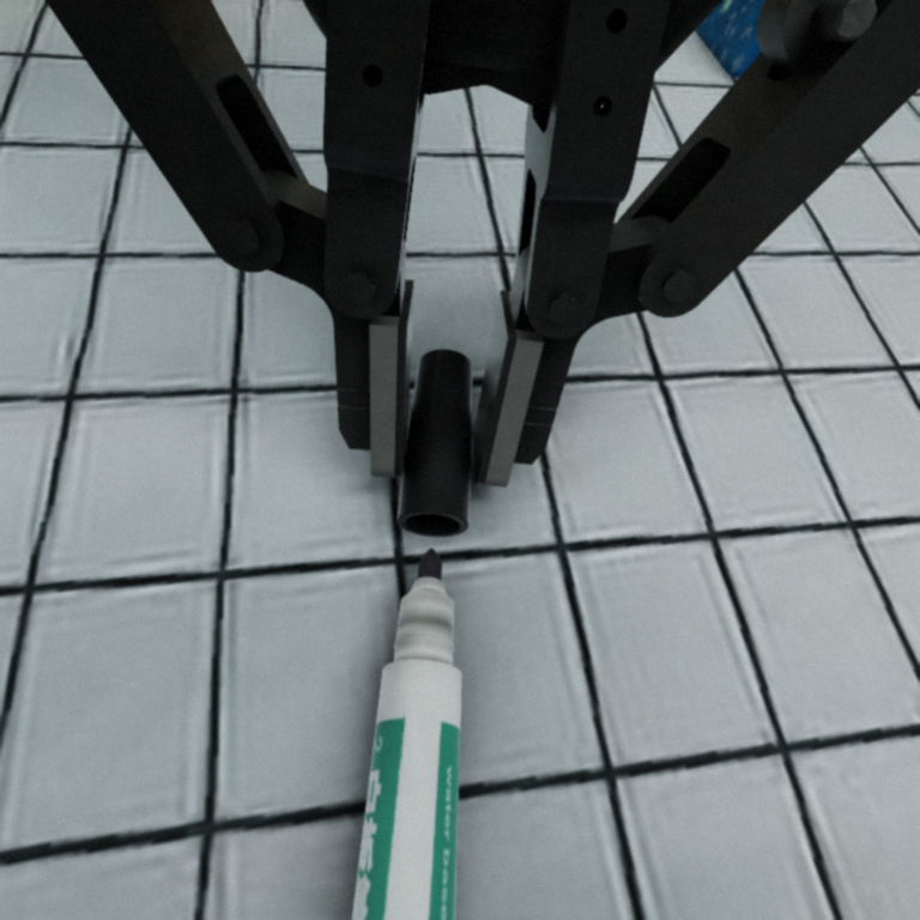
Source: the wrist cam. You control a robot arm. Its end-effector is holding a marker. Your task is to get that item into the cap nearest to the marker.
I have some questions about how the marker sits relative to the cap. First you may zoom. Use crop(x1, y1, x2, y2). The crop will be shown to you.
crop(330, 480, 540, 690)
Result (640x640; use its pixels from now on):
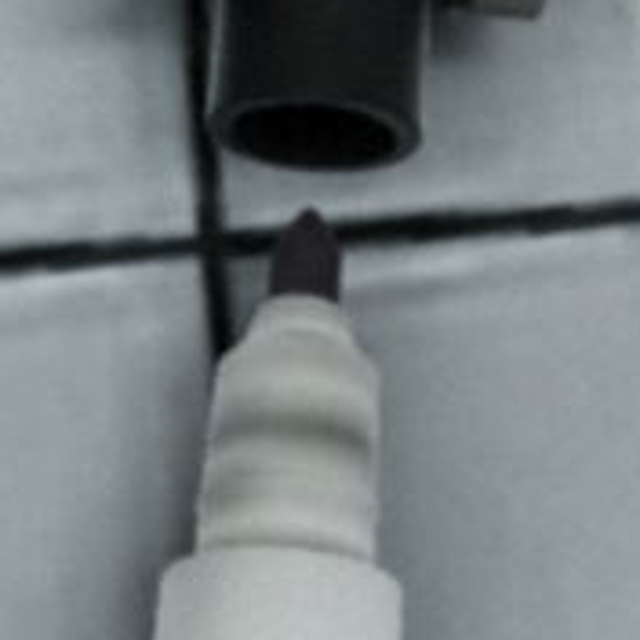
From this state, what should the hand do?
Tilt the marker's back end 10° to the far side, pivoting on its leading end. Then push it straight in.
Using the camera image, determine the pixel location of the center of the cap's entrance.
(313, 136)
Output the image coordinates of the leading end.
(310, 211)
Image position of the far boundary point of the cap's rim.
(311, 165)
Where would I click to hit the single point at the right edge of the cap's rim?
(397, 142)
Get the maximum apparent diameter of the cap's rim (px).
168 px
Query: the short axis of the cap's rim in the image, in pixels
61 px
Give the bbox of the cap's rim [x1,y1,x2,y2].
[230, 103, 398, 166]
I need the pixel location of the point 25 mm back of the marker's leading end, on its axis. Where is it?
(283, 569)
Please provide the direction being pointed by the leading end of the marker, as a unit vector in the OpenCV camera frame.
[0.04, -0.79, 0.61]
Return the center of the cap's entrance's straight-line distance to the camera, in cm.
12.8 cm
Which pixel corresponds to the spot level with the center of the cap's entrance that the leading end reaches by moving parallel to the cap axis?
(315, 138)
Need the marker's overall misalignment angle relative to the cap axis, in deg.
10°
